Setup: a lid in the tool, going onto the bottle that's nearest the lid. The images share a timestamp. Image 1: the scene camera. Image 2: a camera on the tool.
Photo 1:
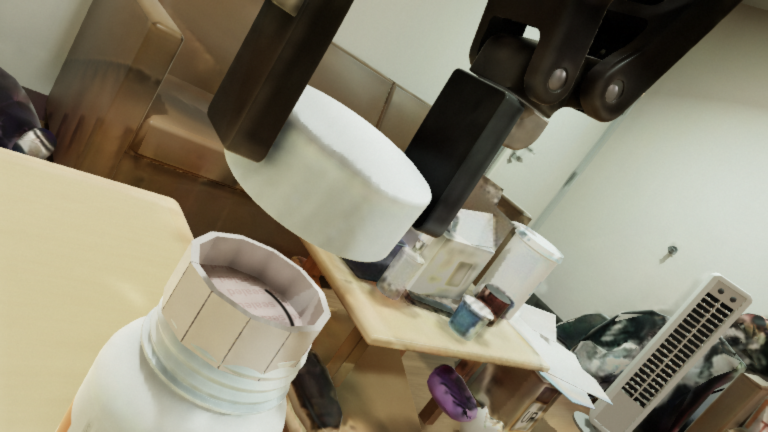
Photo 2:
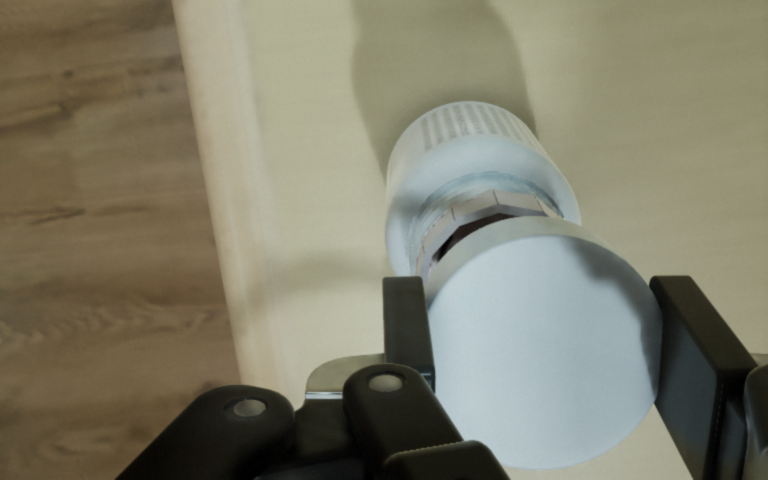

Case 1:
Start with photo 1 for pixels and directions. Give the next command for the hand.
Swing the lid's back end 3.4° to the left and 5.3° further from the camera, pivoting on its leading end. Shift the lid 1.1 mm to the right and 2.3 mm further from the camera. Then slide it straight on.
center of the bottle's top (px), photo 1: (263, 279)
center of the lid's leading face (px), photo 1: (312, 194)
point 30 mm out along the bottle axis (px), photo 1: (327, 178)
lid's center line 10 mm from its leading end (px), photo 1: (336, 161)
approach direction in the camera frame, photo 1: [-0.55, 0.80, 0.24]
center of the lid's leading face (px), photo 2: (529, 327)
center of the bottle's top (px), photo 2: (502, 286)
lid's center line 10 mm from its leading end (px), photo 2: (537, 344)
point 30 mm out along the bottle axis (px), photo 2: (521, 344)
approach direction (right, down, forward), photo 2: [0.01, -0.32, 0.95]
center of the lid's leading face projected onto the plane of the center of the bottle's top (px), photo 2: (512, 280)
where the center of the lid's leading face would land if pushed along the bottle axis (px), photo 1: (257, 280)
